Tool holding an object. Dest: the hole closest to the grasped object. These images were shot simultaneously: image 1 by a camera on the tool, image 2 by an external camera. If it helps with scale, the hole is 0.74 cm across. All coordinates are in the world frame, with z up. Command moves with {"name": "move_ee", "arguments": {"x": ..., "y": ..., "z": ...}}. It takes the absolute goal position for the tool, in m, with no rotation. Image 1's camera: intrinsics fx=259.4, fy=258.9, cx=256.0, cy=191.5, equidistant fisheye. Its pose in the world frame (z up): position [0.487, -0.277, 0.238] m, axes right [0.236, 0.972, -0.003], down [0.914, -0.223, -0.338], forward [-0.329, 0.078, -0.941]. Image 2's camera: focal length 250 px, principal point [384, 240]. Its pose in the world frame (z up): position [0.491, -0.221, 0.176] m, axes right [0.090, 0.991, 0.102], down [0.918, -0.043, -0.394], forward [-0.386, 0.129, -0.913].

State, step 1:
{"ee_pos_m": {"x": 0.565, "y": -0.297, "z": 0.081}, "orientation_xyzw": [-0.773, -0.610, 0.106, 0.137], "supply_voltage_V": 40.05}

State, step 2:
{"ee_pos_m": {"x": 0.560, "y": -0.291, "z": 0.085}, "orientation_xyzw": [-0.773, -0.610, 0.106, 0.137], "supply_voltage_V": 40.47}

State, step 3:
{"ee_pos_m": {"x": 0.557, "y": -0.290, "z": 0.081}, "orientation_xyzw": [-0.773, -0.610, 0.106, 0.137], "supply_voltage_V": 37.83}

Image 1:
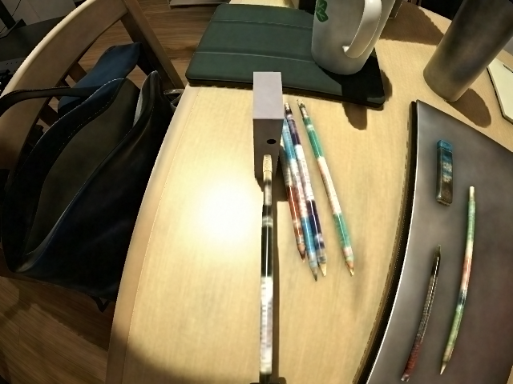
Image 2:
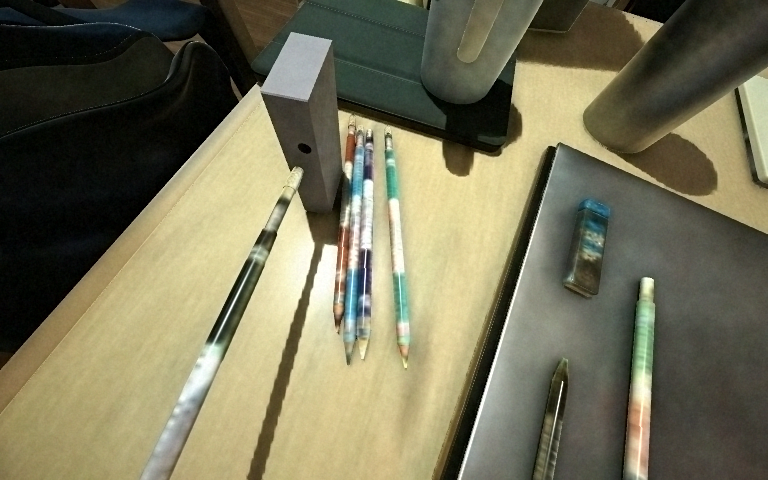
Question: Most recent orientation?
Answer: [-0.773, -0.610, 0.106, 0.137]
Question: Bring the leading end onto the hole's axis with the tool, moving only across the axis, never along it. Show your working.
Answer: Now at {"x": 0.557, "y": -0.290, "z": 0.081}
Move by {"x": 0.001, "y": 0.003, "z": 0.009}
x: 0.557 + 0.001 = 0.558
y: -0.290 + 0.003 = -0.287
z: 0.081 + 0.009 = 0.090
Final answer: {"name": "move_ee", "arguments": {"x": 0.558, "y": -0.287, "z": 0.090}}
